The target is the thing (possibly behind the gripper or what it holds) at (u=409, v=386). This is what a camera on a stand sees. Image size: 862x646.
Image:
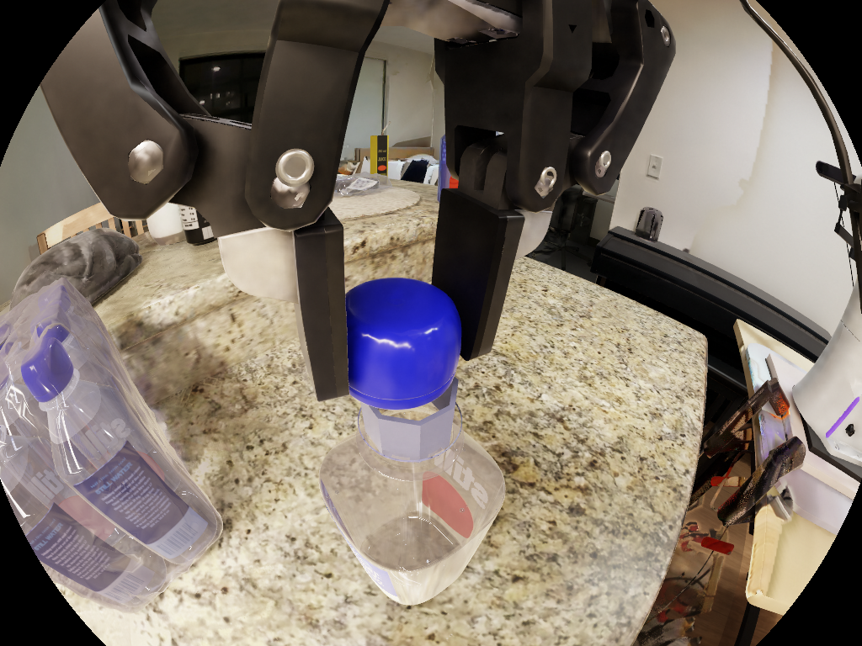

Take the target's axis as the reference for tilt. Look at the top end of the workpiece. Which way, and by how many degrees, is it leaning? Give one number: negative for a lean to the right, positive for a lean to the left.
-2°
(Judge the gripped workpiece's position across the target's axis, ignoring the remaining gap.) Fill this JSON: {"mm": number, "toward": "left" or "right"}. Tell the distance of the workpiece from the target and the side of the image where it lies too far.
{"mm": 4, "toward": "left"}
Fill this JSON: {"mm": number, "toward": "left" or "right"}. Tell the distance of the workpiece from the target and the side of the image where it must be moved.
{"mm": 4, "toward": "right"}
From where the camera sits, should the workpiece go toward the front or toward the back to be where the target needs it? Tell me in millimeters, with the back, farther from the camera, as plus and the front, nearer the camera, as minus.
-4 mm
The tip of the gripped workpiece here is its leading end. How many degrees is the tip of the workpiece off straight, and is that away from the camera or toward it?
2°, away from the camera
